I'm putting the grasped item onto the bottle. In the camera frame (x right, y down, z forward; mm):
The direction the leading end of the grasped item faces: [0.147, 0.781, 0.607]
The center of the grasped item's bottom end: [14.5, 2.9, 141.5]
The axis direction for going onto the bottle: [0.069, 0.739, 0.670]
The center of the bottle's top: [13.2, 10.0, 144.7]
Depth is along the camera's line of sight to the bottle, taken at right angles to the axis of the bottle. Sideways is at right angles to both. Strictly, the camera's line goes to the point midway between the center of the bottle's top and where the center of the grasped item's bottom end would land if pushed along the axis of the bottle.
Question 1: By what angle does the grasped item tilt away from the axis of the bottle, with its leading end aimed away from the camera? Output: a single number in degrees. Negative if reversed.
-4

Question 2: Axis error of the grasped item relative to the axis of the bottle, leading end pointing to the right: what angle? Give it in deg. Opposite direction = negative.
5

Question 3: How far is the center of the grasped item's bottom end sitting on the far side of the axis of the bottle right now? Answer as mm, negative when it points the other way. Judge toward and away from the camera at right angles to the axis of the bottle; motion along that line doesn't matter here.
3

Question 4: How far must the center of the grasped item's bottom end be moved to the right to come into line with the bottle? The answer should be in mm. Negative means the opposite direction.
-2
